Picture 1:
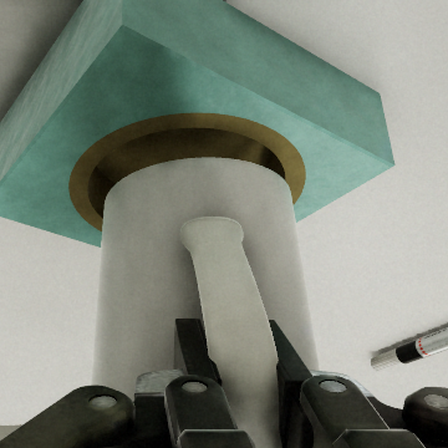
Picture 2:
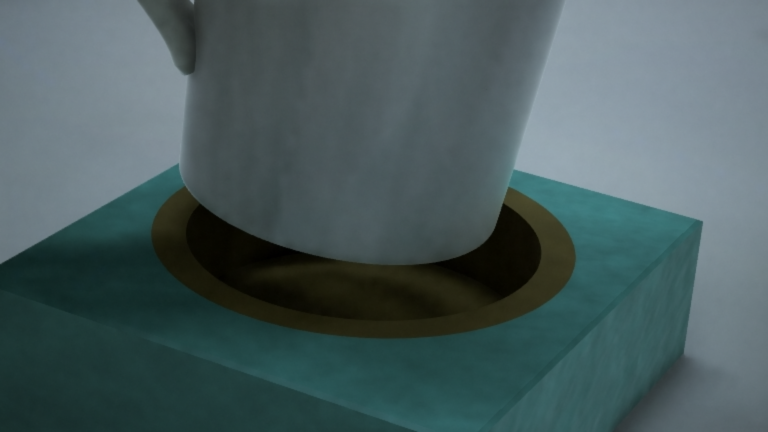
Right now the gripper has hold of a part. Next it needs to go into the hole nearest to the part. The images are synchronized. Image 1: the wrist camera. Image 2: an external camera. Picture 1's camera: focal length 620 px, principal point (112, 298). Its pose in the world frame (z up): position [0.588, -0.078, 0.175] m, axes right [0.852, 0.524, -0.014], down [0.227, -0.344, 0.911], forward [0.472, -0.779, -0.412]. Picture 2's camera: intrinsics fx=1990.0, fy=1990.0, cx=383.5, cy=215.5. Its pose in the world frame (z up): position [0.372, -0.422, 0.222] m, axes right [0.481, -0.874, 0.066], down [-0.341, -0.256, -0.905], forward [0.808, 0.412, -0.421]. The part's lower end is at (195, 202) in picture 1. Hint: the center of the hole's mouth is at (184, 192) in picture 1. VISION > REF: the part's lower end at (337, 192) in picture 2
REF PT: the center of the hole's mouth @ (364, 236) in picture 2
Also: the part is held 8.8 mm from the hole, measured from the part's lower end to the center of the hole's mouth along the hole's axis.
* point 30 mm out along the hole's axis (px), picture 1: (187, 259)
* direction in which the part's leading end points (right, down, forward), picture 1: [0.00, -0.96, 0.29]
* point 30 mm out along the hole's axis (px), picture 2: (373, 109)
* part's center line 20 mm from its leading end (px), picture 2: (355, 108)
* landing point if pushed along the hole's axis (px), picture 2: (335, 229)
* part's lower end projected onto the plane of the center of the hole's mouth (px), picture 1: (194, 183)
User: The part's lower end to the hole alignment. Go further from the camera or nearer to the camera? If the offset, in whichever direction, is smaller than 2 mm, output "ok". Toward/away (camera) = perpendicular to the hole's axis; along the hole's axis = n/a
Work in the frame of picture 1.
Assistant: further
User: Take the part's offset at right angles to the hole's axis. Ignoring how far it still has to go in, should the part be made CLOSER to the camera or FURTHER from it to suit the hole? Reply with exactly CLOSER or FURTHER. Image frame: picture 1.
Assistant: FURTHER
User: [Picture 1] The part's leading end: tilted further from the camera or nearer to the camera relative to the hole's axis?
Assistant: nearer
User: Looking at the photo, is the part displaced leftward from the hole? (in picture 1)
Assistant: No
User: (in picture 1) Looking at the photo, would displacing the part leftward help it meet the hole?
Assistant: Yes
